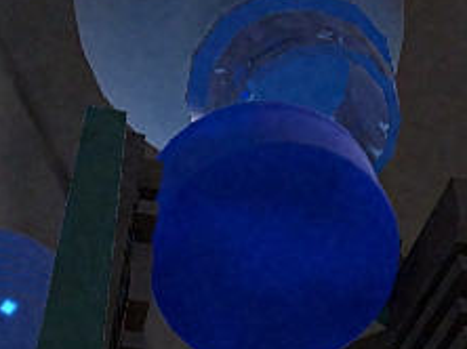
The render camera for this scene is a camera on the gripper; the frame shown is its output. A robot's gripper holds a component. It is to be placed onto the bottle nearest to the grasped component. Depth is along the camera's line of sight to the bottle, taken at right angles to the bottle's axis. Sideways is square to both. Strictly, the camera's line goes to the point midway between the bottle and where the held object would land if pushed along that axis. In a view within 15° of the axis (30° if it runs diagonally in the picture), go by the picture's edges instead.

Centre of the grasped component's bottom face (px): (257, 216)
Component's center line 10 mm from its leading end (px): (272, 253)
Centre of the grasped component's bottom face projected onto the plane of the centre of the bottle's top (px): (225, 141)
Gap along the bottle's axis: 25.4 mm
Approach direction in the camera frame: [-0.12, -0.42, 0.90]
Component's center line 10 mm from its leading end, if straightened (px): (273, 251)
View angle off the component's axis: 27°
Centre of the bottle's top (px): (315, 128)
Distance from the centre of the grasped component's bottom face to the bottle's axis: 12.6 mm
